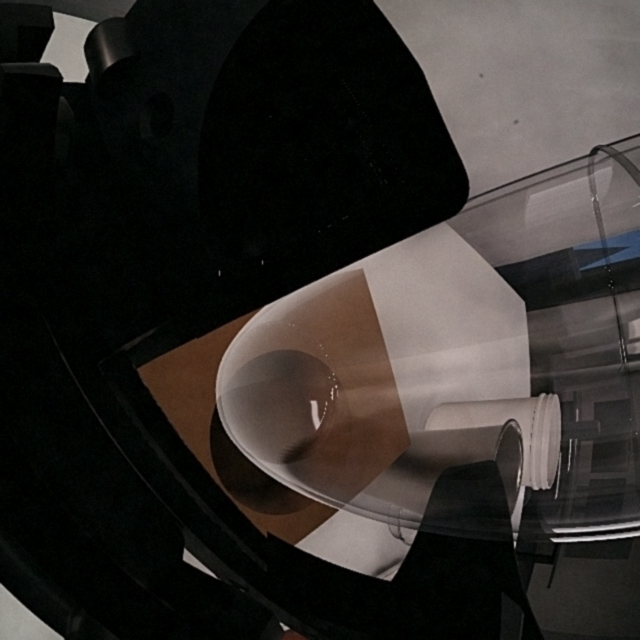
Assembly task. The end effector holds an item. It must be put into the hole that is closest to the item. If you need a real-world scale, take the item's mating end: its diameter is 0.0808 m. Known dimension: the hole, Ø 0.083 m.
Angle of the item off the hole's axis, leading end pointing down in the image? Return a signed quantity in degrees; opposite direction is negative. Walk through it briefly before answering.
Leading end at (280, 392)
50 mm back along its center line: (367, 385)
If it were straight, that would be at (363, 395)
The difference has a component of 11.0 px up in the image
At about 2.97 px/mm, that's 11.0 / 2.97 = 3.7 mm
Its tail end leans asin(3.7 / 50) = 4° that way, so its leading end points down in the image
Answer: 4

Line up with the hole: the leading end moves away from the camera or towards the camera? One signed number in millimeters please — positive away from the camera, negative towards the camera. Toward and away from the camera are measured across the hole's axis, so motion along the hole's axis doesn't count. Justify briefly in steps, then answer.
Leading end at (280, 392), hole at (291, 434)
Gap along the axis ≈ 5.7 mm
Pushed straight in, it lands at (273, 392)
Its miss has a component of 23.3 px towards the camera
Scale that way ≈ 1.76 px/mm
Offset = 23.3 / 1.76 = 13.2 mm
Answer: 13.2

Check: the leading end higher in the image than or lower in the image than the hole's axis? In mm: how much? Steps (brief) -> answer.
Leading end at (280, 392), hole at (291, 434)
Gap along the axis ≈ 5.7 mm
Pushed straight in, it lands at (273, 392)
Its miss has a component of 39.1 px up in the image
Scale that way ≈ 2.09 px/mm
Offset = 39.1 / 2.09 = 18.7 mm
Answer: Higher, 18.7 mm

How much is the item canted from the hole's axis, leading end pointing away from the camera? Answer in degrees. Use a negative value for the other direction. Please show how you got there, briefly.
Leading end at (280, 392)
50 mm back along its center line: (367, 385)
If it were straight, that would be at (363, 395)
The difference has a component of 3.0 px away from the camera
At about 2.02 px/mm, that's 3.0 / 2.02 = 1.5 mm
Its tail end leans asin(1.5 / 50) = 2° that way, so its leading end points towards the camera
Answer: -2

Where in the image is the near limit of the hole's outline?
(210, 424)

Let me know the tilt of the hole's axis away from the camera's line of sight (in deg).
36°

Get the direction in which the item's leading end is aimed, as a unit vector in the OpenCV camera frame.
[-0.67, 0.21, 0.71]

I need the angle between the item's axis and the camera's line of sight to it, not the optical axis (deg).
35°

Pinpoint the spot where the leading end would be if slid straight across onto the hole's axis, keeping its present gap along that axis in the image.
(298, 436)
